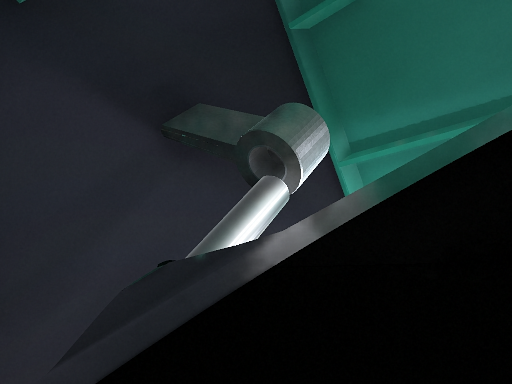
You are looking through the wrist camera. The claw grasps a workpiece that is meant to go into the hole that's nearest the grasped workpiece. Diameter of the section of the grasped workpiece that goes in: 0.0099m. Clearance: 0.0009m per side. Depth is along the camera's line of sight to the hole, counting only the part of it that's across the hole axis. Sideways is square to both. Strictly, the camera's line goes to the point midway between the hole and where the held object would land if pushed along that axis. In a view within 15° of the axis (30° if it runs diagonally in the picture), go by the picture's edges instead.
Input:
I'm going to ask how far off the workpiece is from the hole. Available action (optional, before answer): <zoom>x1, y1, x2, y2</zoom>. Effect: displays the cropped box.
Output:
<zoom>180, 130, 340, 290</zoom>
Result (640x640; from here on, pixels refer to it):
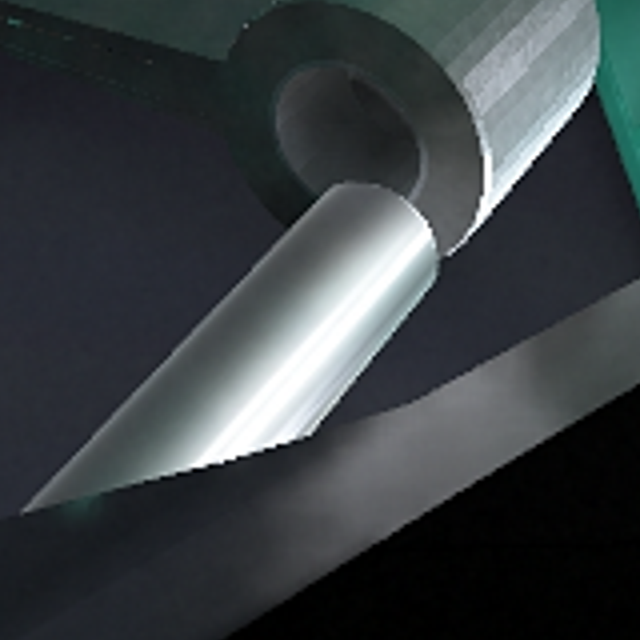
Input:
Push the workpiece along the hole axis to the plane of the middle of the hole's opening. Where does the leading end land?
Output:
(391, 224)
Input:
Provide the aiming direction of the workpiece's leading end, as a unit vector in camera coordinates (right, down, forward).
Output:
[0.53, -0.57, 0.63]
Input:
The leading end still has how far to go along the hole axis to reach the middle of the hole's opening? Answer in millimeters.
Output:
1 mm
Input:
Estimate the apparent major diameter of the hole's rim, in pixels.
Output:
165 px
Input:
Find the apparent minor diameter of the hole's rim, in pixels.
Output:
122 px
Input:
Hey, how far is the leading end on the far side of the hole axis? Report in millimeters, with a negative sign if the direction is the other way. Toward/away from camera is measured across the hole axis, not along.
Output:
3
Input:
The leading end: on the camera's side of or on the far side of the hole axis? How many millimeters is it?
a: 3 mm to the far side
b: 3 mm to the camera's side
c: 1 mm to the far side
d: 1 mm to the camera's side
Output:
a
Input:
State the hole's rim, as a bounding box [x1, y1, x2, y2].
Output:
[276, 66, 421, 213]
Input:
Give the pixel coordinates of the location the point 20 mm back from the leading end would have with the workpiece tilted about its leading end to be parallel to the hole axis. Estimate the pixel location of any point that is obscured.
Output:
(232, 397)
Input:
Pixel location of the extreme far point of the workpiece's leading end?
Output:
(350, 263)
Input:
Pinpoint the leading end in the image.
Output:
(383, 232)
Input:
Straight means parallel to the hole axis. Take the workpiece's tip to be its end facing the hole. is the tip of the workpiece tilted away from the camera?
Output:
no
